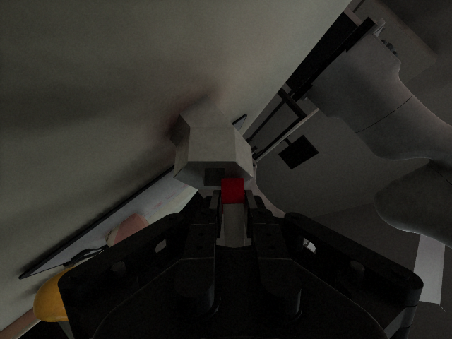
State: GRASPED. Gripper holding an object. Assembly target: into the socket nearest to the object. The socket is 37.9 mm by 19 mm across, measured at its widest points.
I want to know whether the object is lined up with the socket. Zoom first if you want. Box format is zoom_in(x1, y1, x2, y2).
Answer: zoom_in(170, 140, 300, 270)
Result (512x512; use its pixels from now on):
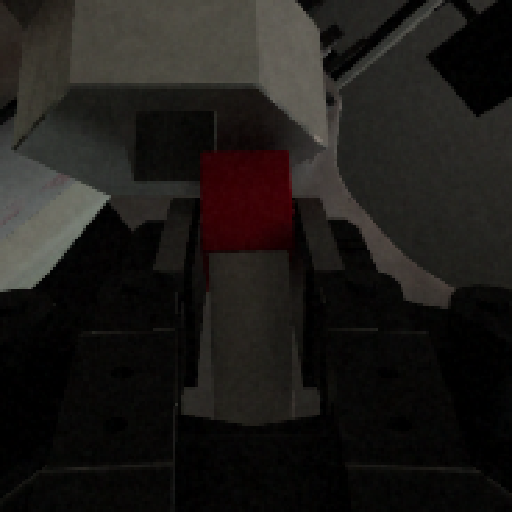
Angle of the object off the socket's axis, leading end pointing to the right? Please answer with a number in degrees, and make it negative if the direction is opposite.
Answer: -0.3
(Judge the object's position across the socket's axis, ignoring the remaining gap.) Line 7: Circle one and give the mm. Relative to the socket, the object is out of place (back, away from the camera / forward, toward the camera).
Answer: Back, away from the camera, 12 mm
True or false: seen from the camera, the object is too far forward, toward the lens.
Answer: False
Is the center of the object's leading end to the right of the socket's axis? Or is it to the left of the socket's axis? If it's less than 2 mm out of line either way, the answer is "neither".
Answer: Right
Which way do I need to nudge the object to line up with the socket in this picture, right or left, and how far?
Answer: Left, 16 mm
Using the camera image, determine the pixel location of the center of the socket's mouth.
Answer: [171, 150]
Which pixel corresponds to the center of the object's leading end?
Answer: [243, 182]
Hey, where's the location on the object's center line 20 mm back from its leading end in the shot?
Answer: [246, 270]
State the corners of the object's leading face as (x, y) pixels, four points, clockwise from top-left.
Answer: [200, 150], [289, 148], [278, 208], [205, 209]
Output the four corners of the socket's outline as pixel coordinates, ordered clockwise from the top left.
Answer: [115, 111], [217, 111], [215, 181], [133, 182]
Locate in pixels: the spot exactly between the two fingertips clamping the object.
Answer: [246, 253]
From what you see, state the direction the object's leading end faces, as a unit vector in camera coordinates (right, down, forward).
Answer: [-0.02, -0.90, 0.43]
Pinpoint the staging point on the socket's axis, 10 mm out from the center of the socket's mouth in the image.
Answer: [170, 195]
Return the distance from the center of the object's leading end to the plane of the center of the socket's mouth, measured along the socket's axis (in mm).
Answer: 3 mm
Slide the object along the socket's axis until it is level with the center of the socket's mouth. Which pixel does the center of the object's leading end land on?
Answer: [242, 169]
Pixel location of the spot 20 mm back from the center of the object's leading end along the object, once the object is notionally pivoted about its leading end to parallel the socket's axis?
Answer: [245, 271]
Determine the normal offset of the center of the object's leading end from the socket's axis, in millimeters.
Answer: 20 mm
